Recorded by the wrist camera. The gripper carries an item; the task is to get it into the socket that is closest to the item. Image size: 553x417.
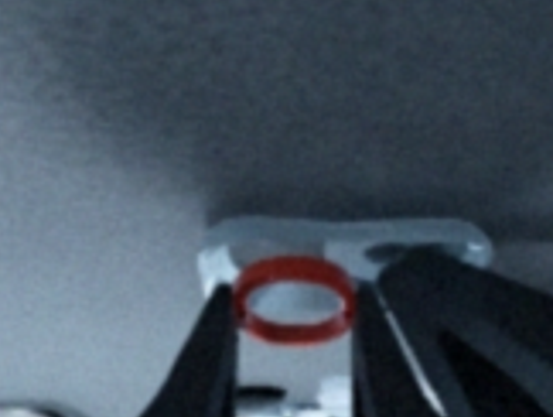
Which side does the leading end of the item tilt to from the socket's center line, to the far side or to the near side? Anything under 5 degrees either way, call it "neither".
Far side
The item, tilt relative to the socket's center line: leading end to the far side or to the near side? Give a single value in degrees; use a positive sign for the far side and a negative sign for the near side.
6.8
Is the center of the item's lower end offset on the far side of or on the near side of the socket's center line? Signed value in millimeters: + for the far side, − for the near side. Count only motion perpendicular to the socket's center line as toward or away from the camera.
-9
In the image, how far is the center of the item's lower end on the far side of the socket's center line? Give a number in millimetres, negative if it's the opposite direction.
-9
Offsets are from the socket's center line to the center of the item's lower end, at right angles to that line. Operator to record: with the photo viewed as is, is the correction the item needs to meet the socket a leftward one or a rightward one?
Rightward
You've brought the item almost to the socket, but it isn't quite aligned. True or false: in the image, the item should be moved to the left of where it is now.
False
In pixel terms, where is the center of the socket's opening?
(342, 278)
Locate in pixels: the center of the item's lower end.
(294, 294)
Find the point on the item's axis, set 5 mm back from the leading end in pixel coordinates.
(294, 320)
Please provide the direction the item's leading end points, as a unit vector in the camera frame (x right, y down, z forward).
[-0.01, -0.88, 0.47]
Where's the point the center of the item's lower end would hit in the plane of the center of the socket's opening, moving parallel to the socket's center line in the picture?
(294, 260)
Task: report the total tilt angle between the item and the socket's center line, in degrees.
6.8
